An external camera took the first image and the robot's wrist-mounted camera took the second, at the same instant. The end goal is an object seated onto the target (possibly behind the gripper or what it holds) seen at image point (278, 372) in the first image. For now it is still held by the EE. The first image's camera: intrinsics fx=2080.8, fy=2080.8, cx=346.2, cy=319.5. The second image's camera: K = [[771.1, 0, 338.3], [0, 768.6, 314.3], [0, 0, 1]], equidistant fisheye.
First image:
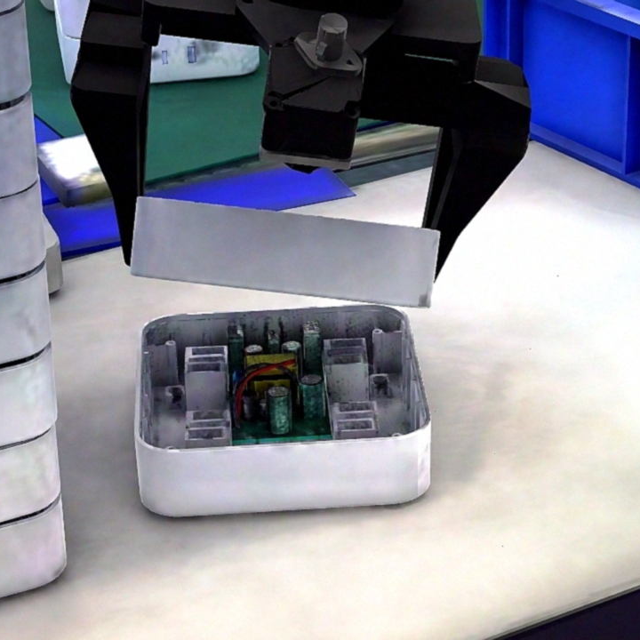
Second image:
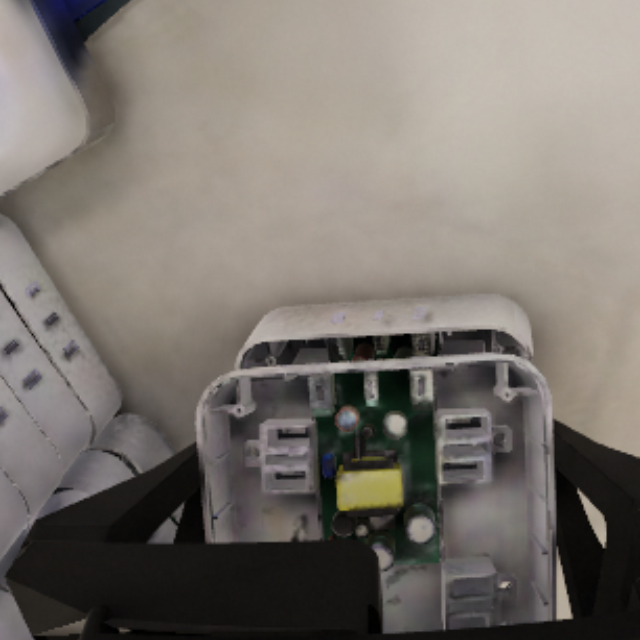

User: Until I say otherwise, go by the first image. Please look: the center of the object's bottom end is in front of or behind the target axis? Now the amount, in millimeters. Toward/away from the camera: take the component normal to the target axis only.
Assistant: 0.2 mm behind
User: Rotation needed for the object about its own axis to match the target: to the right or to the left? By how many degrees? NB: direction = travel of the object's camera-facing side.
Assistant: 1.6° right
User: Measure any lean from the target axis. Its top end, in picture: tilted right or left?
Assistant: right
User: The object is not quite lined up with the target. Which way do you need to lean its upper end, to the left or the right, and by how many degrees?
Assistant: To the left, 8.9°
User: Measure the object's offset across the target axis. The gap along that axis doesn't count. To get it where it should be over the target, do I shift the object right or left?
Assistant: left
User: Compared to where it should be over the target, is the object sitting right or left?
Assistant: right
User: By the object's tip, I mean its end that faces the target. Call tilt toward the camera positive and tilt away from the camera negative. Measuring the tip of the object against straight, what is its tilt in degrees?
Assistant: +25.9°
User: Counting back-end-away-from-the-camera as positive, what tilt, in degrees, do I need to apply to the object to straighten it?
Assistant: -25.9 degrees
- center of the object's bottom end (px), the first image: [277, 291]
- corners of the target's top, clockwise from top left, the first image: [137, 315], [406, 300], [436, 437], [132, 455]
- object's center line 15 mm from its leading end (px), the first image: [282, 244]
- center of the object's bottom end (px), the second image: [381, 518]
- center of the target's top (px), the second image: [392, 461]
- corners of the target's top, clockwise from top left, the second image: [224, 338], [533, 320], [539, 564], [281, 565]
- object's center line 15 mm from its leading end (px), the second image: [380, 531]
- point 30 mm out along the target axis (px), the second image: [378, 519]
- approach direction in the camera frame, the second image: [0.19, -0.42, 0.89]
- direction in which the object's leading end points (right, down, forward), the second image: [0.07, 0.03, 1.00]
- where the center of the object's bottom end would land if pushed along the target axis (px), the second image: [394, 460]
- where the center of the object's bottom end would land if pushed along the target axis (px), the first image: [280, 372]
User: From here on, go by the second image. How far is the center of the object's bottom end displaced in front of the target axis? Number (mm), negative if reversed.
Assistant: +0.4
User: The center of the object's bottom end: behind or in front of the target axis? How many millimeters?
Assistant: 0.4 mm in front
